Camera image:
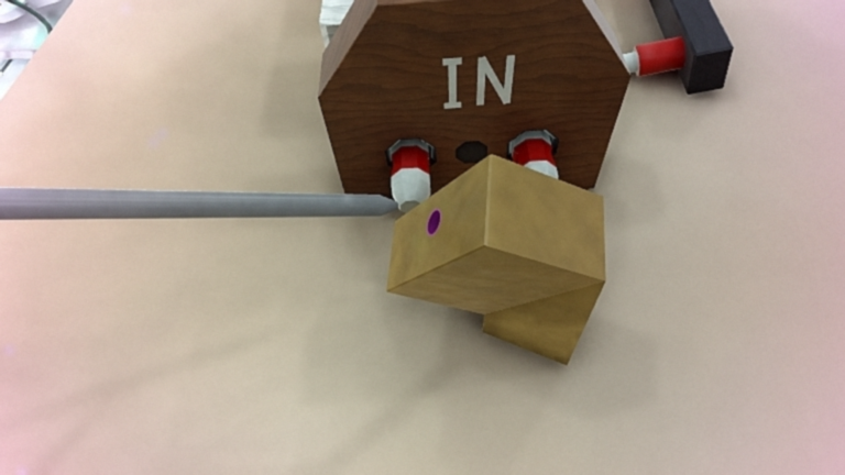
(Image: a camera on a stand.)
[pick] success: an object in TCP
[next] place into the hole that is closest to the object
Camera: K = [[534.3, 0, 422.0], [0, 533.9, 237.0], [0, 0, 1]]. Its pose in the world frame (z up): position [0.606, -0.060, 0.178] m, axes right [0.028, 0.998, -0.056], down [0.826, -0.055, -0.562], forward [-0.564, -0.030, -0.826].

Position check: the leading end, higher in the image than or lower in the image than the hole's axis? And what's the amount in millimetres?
higher, 1 mm
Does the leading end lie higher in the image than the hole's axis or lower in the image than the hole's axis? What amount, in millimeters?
higher, 1 mm
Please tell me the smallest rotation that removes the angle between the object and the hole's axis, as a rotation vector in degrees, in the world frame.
[1, -10, -17]
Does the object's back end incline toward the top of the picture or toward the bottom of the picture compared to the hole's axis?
down
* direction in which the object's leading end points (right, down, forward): [0.81, -0.03, 0.59]
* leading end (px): [397, 205]
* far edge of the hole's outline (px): [428, 220]
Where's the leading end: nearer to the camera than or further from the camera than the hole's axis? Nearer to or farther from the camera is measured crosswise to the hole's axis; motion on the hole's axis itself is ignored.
further
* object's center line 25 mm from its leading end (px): [313, 205]
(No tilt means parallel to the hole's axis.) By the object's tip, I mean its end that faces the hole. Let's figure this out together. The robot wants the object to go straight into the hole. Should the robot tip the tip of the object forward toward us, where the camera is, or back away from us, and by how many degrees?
Forward toward us, 14 degrees.
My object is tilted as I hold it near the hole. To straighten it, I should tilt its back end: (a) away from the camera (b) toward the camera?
a
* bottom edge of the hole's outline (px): [430, 234]
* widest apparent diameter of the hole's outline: 25 px
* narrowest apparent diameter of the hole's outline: 10 px
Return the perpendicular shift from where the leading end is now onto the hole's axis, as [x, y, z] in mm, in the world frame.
[5.7, 2.4, 3.9]
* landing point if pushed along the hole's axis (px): [425, 214]
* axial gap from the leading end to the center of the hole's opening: 9 mm
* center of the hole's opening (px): [433, 222]
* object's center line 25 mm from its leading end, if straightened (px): [310, 179]
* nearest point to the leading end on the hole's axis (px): [404, 213]
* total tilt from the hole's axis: 20 degrees
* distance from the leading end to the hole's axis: 7 mm
